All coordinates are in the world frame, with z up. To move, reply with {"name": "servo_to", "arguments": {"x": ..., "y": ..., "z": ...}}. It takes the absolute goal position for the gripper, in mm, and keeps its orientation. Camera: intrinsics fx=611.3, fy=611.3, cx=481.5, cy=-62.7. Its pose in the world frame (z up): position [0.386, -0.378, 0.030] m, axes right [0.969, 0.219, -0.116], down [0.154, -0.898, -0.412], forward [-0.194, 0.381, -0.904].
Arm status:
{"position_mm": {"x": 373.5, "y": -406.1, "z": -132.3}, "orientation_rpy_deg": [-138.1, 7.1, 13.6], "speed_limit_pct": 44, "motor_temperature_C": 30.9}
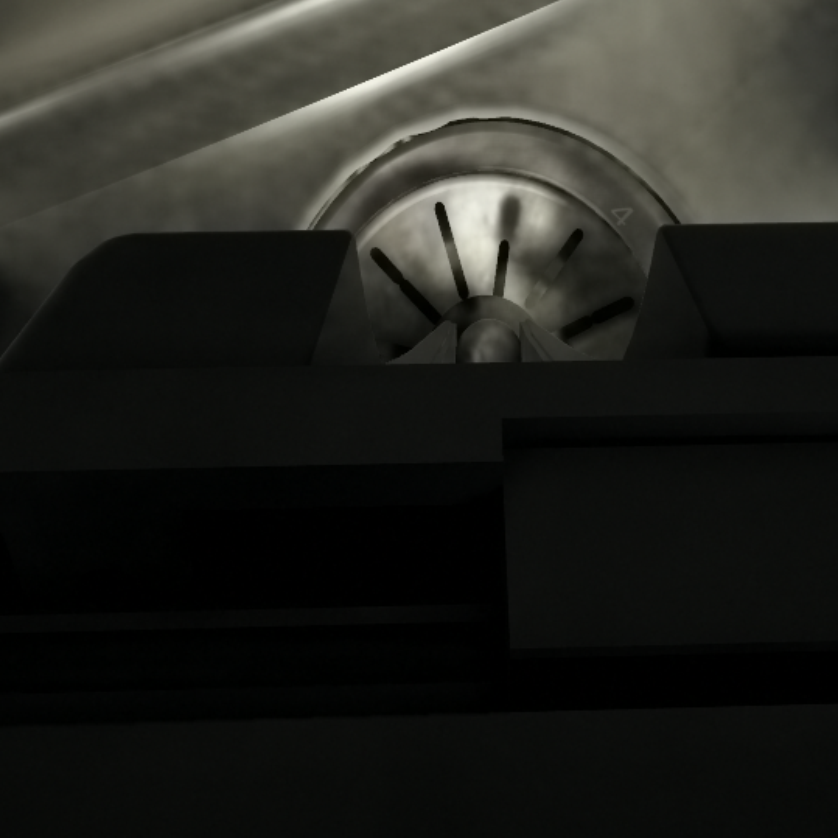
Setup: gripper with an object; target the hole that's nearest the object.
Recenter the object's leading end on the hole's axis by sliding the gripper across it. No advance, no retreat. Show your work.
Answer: Now at {"x": 373.5, "y": -406.1, "z": -132.3}
Move by {"x": 0.4, "y": 0.4, "z": 0.0}
x: 373.5 + 0.4 = 373.9
y: -406.1 + 0.4 = -405.7
z: -132.3 + 0.0 = -132.3
Answer: {"name": "servo_to", "arguments": {"x": 373.9, "y": -405.7, "z": -132.3}}
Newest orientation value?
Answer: [-138.1, 7.1, 13.6]
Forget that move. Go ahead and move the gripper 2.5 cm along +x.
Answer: {"name": "servo_to", "arguments": {"x": 398.5, "y": -406.1, "z": -132.3}}
